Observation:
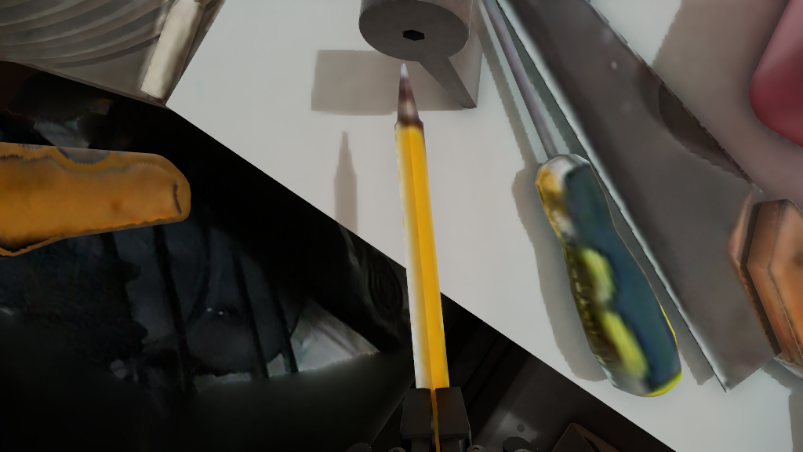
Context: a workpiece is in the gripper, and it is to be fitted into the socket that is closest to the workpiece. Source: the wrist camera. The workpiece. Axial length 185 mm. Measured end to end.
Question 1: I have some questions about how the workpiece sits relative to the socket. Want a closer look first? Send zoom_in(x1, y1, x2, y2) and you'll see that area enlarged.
zoom_in(340, 20, 490, 170)
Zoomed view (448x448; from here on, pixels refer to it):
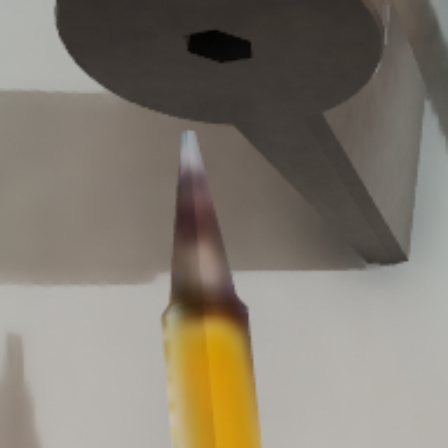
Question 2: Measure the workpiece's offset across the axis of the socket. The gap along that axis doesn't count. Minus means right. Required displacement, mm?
-3 mm
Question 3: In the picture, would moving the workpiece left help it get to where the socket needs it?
No
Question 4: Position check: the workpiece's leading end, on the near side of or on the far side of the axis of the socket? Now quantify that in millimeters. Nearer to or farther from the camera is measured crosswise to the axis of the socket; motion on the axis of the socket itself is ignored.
far side, 1 mm
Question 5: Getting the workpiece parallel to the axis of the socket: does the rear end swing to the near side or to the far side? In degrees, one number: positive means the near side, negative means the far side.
-9
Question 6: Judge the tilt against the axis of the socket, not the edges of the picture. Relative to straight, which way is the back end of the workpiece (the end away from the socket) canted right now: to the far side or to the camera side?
Camera side
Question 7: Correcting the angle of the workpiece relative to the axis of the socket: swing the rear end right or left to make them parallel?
left
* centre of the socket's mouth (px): (218, 46)
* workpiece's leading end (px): (187, 133)
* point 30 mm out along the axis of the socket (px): (192, 292)
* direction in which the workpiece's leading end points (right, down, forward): [-0.08, -0.98, 0.17]
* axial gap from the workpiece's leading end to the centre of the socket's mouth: 11 mm
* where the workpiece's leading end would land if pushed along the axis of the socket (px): (197, 46)
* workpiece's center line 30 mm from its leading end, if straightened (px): (161, 379)
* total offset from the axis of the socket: 3 mm
